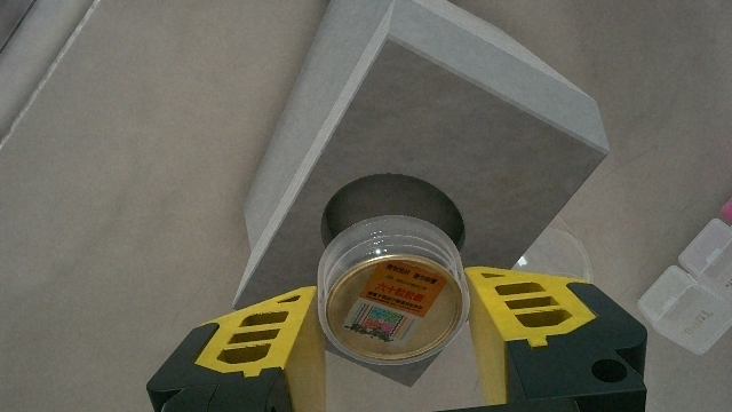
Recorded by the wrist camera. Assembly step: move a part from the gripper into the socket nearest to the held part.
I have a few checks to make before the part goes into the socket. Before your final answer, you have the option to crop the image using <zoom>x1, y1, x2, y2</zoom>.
<zoom>220, 82, 550, 412</zoom>
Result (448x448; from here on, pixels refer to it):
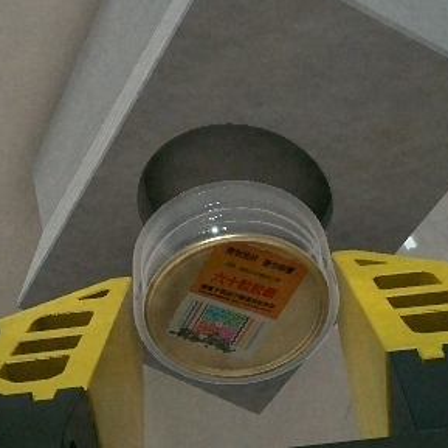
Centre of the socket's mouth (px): (234, 206)
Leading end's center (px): (230, 261)
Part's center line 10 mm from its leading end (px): (235, 293)
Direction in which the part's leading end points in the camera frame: [-0.06, -0.54, 0.84]
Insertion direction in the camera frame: [0.11, -0.57, 0.82]
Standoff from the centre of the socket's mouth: 21.6 mm
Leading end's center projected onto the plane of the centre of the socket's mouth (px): (239, 196)
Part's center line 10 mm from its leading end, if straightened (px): (226, 295)
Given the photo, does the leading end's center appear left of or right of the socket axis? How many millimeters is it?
Right, 0.9 mm
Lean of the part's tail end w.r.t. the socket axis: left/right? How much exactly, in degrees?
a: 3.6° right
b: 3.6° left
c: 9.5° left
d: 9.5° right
d
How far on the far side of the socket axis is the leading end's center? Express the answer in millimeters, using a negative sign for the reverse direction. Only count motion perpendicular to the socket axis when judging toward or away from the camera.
-2.9
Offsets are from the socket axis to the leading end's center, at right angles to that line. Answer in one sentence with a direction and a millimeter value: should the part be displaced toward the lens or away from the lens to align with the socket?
It should be displaced 2.9 mm away from the lens.
